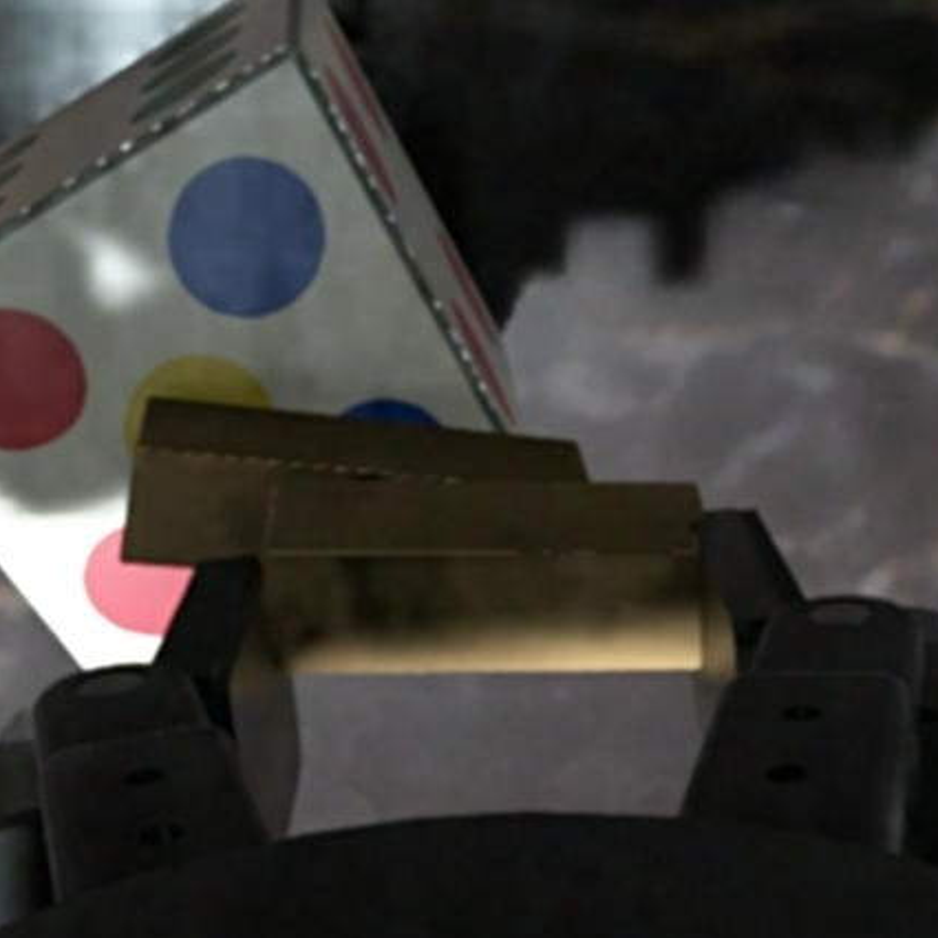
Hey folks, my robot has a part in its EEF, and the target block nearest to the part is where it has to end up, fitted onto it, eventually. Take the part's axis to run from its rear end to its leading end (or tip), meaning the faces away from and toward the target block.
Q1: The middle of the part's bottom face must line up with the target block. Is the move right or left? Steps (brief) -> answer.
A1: Leading end at (482, 538), target block at (361, 526)
Gap along the axis ≈ 4.8 mm
Pushed straight on, it lands at (479, 518)
Its miss has a component of 118.2 px right
Scale that way ≈ 10.02 px/mm
Offset = 118.2 / 10.02 = 11.8 mm
So: Left
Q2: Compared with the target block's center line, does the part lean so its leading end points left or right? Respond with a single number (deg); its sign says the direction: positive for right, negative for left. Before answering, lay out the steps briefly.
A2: Leading end at (482, 538)
10 mm back along its center line: (485, 589)
If it were straight, that would be at (491, 583)
The difference has a component of 5.8 px left
At about 10.67 px/mm, that's 5.8 / 10.67 = 0.5 mm
Its rear end leans asin(0.5 / 10) = 3° that way, so its leading end points right
So: +3
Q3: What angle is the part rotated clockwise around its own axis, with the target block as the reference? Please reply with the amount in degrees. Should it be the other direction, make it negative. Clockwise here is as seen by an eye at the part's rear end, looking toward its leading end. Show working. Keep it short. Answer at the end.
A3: Across its leading end, its midline runs from (267, 538) to (693, 538)
Matched to the target block, that would run from (267, 517) to (690, 558)
So it's rolled about 6° counterclockwise
So: -6
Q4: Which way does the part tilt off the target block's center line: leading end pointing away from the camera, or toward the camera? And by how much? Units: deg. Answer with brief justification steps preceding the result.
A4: Leading end at (482, 538)
10 mm back along its center line: (485, 589)
If it were straight, that would be at (491, 583)
The difference has a component of 5.3 px away from the camera
At about 9.53 px/mm, that's 5.3 / 9.53 = 0.6 mm
Its rear end leans asin(0.6 / 10) = 3° that way, so its leading end points toward the camera
So: Toward, 3°
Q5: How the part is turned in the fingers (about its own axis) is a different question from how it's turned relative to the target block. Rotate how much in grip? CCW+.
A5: +6°
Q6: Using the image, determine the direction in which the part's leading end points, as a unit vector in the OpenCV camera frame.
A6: [-0.09, -0.52, 0.85]
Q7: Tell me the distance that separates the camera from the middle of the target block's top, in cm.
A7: 19.2 cm
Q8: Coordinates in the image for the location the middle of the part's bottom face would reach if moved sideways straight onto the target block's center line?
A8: (362, 546)
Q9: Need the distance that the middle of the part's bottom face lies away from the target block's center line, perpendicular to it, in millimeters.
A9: 11.8 mm
